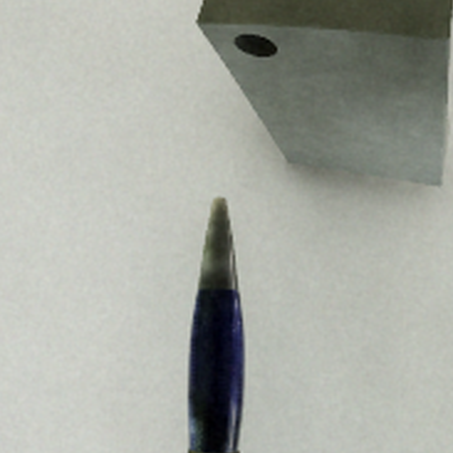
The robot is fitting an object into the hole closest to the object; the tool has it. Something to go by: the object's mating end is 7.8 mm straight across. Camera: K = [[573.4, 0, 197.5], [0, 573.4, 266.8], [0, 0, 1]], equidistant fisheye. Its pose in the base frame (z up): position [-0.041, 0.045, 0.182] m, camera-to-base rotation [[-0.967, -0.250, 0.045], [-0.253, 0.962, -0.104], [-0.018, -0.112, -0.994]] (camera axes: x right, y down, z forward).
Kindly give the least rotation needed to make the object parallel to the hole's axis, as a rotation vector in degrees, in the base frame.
[0, 0, -13]
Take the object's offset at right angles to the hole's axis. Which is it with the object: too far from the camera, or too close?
Too far from the camera, 6 mm.
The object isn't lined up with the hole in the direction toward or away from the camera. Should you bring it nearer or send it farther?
Nearer
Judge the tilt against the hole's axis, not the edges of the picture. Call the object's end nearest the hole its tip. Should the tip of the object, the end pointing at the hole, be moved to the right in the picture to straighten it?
Yes
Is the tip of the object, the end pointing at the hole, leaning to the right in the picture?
No
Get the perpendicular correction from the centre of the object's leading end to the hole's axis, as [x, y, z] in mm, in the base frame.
[0.5, 0.0, 6.0]
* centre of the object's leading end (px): x=219, y=197
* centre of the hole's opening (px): x=255, y=45
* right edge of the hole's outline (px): x=277, y=51
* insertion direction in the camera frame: [0.25, -0.96, 0.10]
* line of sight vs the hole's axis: 61°
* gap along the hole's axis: 33 mm
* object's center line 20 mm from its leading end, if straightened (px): x=194, y=292
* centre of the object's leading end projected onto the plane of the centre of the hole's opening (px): x=255, y=59
